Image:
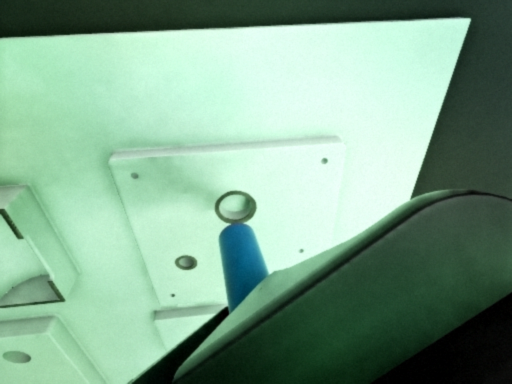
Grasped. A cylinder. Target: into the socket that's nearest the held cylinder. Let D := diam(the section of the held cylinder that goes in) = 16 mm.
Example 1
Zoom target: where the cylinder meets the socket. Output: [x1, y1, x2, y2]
[80, 120, 310, 350]
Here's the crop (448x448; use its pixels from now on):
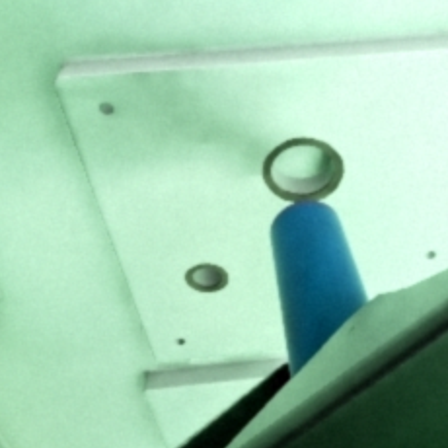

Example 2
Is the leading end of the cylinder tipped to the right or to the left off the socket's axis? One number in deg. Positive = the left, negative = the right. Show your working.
Leading end at (305, 230)
30 mm back along its center line: (330, 326)
If it were straight, that would be at (313, 346)
The difference has a component of 18.2 px to the right
At about 5.66 px/mm, that's 18.2 / 5.66 = 3.2 mm
Its rear end leans asin(3.2 / 30) = 6° that way, so its leading end points to the left
Final answer: 6

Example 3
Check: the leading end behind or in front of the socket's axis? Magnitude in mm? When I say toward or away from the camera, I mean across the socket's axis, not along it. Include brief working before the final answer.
Leading end at (305, 230), socket at (303, 171)
Gap along the axis ≈ 28.1 mm
Pushed straight in, it lands at (300, 156)
Its miss has a component of 15.4 px toward the viewer
Scale that way ≈ 3.01 px/mm
Offset = 15.4 / 3.01 = 5.1 mm
Final answer: in front, 5.1 mm

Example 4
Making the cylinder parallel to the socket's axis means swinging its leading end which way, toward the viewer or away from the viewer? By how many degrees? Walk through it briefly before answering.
Leading end at (305, 230)
30 mm back along its center line: (330, 326)
If it were straight, that would be at (313, 346)
The difference has a component of 16.5 px toward the viewer
At about 3.54 px/mm, that's 16.5 / 3.54 = 4.7 mm
Its rear end leans asin(4.7 / 30) = 9° that way, so its leading end points away from the viewer
Final answer: toward, 9°

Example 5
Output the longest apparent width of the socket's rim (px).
64 px

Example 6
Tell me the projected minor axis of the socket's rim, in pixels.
50 px

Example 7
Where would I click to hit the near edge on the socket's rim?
(301, 145)

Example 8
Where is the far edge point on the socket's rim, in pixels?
(304, 196)

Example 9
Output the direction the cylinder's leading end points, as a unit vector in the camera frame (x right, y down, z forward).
[-0.20, -0.42, 0.89]

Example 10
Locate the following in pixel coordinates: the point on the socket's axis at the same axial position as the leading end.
(308, 246)
